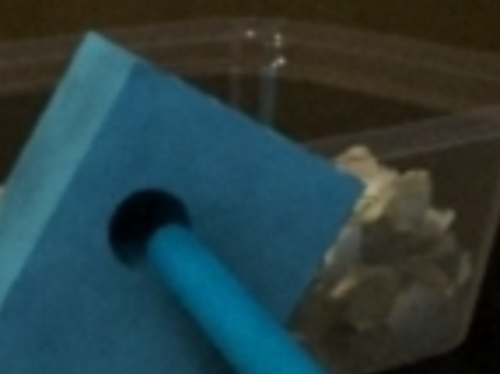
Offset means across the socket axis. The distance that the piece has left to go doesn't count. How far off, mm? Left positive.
-2 mm
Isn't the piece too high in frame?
No
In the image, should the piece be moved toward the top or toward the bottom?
Top
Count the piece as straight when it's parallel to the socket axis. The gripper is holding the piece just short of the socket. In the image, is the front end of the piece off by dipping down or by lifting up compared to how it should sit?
up
